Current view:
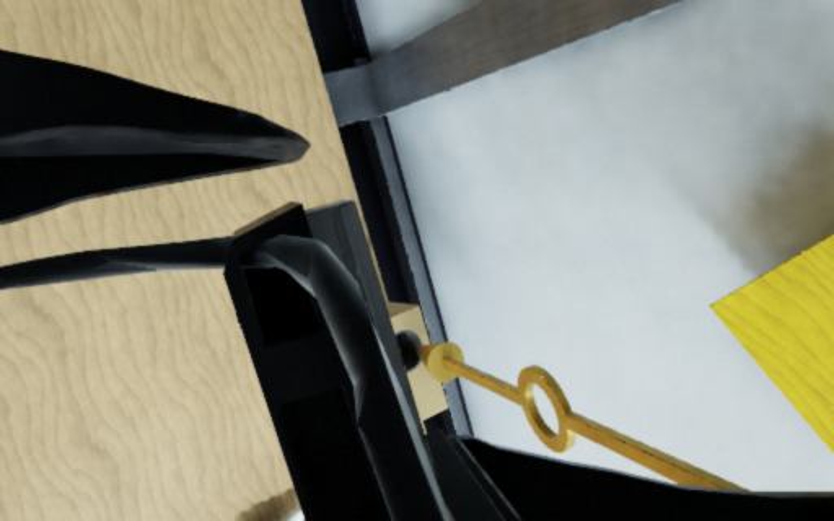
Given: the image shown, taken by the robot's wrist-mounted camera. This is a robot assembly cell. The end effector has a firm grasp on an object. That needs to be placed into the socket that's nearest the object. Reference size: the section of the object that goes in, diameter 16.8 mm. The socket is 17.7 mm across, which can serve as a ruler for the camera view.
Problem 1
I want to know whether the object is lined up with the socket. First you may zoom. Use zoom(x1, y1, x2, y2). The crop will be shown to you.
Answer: zoom(350, 250, 520, 420)
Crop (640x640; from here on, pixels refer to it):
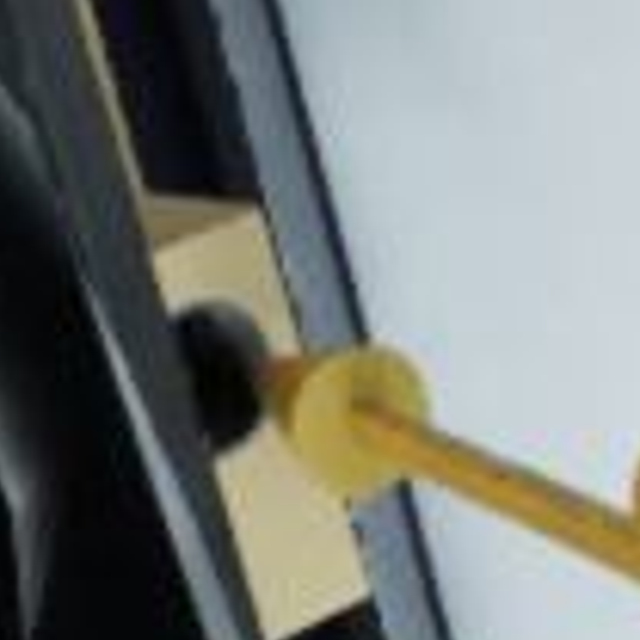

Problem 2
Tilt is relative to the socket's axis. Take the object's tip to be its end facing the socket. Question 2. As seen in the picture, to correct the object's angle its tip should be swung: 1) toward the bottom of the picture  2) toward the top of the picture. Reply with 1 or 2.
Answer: 1
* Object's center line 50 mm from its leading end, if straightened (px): [485, 417]
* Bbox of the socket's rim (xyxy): [141, 308, 269, 454]

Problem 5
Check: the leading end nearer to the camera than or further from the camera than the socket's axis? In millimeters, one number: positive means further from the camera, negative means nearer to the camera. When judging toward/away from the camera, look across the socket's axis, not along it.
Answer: 4.5

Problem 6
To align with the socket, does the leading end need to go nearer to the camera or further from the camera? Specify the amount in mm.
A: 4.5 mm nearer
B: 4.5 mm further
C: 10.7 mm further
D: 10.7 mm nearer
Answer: A
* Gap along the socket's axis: 2.4 mm
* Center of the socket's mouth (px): [206, 381]
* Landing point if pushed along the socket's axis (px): [242, 367]
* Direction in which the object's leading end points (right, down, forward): [-0.35, -0.05, 0.93]
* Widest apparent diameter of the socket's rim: 148 px
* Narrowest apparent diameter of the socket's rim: 127 px

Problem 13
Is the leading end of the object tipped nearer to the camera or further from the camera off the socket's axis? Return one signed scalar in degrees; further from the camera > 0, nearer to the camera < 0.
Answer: 7.7

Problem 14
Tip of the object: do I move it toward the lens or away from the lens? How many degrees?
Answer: Toward the lens, 7.7°
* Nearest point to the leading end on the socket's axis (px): [215, 383]
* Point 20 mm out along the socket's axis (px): [289, 400]
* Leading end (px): [251, 369]
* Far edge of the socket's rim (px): [268, 394]
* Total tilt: 9.3 deg
